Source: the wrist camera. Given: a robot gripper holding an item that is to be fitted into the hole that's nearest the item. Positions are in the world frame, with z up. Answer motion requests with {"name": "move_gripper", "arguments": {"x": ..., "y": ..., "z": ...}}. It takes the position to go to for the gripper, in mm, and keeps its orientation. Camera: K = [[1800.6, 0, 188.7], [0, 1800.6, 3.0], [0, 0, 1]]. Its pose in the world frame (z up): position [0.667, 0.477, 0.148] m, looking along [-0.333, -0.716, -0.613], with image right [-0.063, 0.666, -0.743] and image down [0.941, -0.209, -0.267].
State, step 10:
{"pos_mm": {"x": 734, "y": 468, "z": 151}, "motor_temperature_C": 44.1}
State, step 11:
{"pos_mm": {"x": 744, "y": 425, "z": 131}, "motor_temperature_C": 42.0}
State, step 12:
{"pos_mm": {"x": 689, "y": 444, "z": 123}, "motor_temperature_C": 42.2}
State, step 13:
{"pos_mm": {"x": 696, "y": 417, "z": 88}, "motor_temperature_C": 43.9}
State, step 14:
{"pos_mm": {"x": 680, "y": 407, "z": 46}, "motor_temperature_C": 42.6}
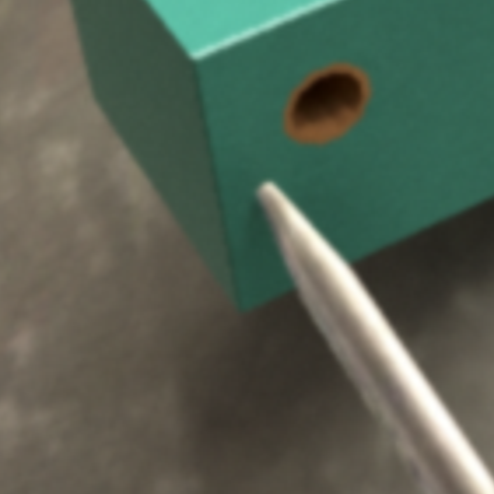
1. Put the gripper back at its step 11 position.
{"name": "move_gripper", "arguments": {"x": 744, "y": 425, "z": 131}}
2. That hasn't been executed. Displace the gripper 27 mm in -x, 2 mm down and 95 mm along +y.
{"name": "move_gripper", "arguments": {"x": 653, "y": 502, "z": 44}}
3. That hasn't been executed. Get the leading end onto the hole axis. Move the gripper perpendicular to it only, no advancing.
{"name": "move_gripper", "arguments": {"x": 673, "y": 414, "z": 45}}
